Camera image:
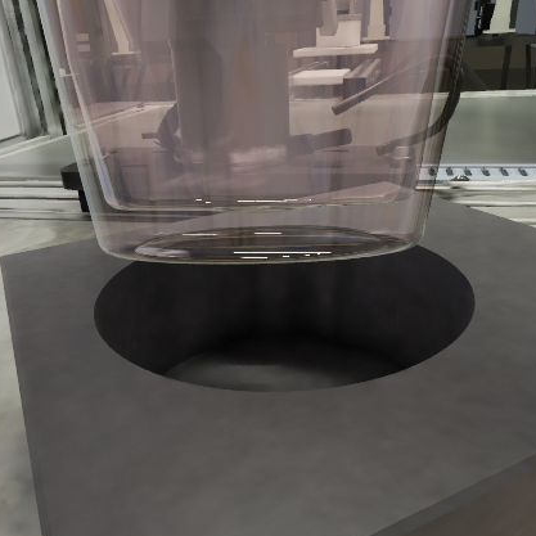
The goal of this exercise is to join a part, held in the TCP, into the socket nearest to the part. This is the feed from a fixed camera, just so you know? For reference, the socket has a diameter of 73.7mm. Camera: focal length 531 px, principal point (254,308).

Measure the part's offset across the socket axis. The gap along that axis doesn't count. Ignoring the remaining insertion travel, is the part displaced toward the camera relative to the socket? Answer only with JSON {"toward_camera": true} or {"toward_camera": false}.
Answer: {"toward_camera": false}
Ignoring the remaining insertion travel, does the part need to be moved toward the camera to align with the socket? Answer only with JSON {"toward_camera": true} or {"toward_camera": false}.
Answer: {"toward_camera": true}
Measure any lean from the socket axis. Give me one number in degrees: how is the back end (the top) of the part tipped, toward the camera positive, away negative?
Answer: -16°
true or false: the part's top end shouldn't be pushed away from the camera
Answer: true
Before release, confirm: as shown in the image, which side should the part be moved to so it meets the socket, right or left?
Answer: Right
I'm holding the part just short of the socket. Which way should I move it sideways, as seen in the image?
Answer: Right.
